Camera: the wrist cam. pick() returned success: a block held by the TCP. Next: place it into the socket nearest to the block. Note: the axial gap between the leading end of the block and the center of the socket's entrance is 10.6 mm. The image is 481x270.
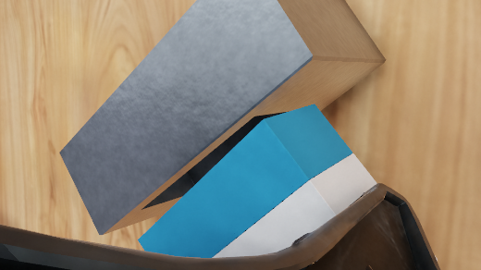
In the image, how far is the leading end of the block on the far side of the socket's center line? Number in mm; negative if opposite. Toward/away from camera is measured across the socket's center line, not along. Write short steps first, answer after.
Leading end at (224, 173), socket at (221, 160)
Gap along the axis ≈ 10.6 mm
Pushed straight in, it lands at (208, 144)
Its miss has a component of 19.8 px nearer to the camera
Scale that way ≈ 0.65 px/mm
Offset = 19.8 / 0.65 = 30.5 mm
Answer: -30.5

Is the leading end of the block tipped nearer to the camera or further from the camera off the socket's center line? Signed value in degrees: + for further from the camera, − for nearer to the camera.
-1

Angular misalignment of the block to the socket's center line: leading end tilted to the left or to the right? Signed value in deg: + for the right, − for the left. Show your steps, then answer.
Leading end at (224, 173)
20 mm back along its center line: (262, 225)
If it were straight, that would be at (256, 229)
The difference has a component of 6.9 px to the right
At about 3.29 px/mm, that's 6.9 / 3.29 = 2.1 mm
Its tail end leans asin(2.1 / 20) = 6° that way, so its leading end points to the left
Answer: -6

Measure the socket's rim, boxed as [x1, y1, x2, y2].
[140, 109, 304, 209]

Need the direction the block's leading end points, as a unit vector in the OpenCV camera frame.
[-0.59, -0.79, 0.19]

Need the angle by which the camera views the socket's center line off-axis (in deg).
78
